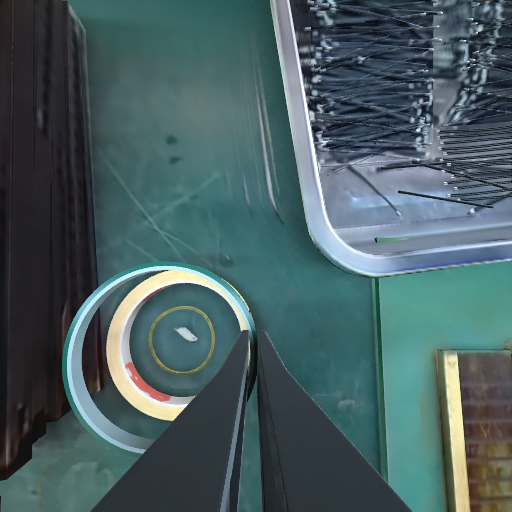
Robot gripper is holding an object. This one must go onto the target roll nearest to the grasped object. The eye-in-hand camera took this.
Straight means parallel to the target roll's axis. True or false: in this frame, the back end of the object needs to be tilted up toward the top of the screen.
True
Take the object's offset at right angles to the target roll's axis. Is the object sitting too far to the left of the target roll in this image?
No
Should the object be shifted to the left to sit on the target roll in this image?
Yes
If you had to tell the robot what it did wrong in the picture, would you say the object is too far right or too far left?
I'd say it's too far right.
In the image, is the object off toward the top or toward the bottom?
Top
